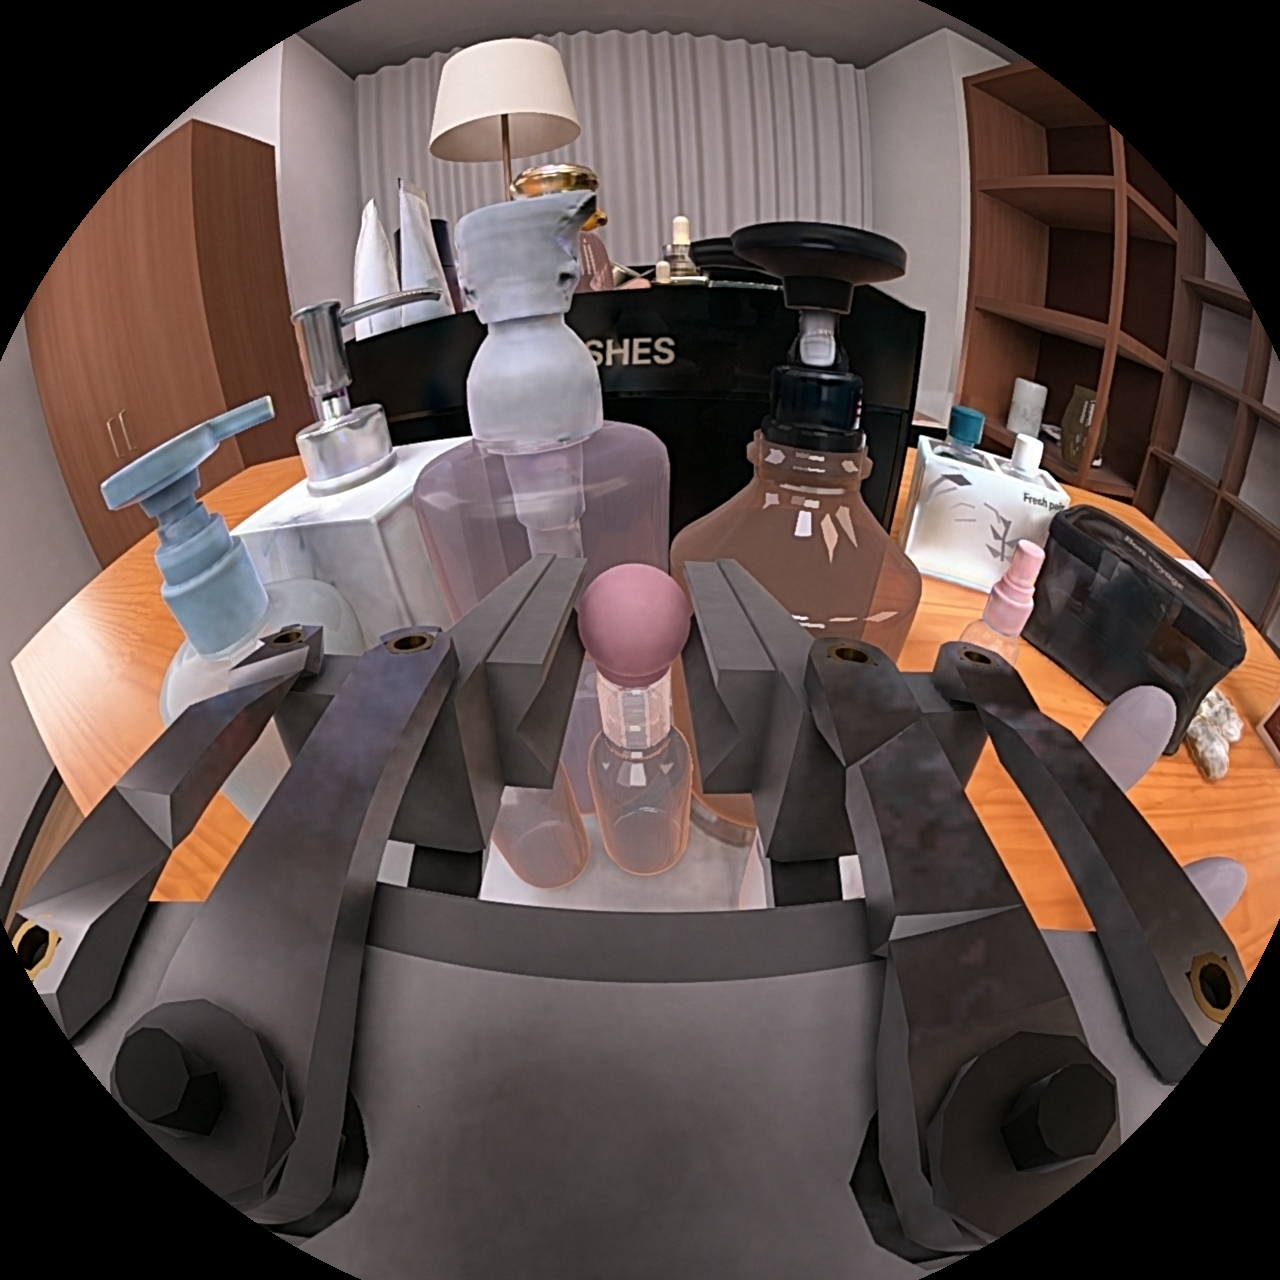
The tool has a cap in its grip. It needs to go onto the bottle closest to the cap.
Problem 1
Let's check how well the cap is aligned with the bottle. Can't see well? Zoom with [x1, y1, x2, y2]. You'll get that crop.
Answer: [550, 490, 750, 690]
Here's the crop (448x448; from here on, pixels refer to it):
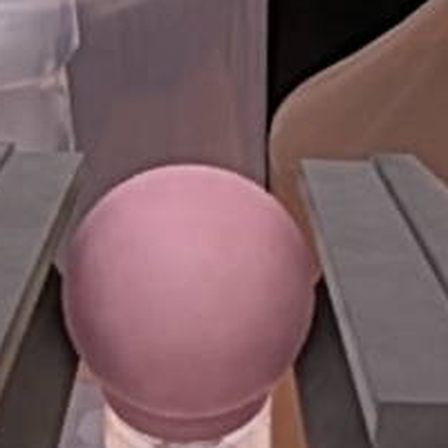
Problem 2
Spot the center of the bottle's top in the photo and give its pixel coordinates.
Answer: [186, 400]
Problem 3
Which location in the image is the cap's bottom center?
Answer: [186, 372]
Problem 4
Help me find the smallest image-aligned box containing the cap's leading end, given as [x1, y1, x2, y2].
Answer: [98, 308, 273, 444]
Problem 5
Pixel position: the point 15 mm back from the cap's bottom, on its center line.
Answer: [188, 277]
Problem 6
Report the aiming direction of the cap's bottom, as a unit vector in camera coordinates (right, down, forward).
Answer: [-0.03, 0.66, 0.75]
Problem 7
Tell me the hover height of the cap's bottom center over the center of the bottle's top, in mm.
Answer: 2.0
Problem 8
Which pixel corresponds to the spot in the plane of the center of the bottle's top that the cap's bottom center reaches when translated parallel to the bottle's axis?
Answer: [187, 386]
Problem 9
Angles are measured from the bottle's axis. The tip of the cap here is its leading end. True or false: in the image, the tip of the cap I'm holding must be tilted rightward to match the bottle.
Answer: True
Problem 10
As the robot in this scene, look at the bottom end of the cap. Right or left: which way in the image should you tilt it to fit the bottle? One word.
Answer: right
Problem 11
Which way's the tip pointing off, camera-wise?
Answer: Away from the camera.
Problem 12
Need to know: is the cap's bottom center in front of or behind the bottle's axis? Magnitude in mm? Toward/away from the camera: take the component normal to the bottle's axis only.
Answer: 2.3 mm behind
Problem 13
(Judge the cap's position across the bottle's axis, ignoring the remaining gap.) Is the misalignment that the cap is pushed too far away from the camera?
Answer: Yes
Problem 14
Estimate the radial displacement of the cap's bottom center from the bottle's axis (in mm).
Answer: 2.3
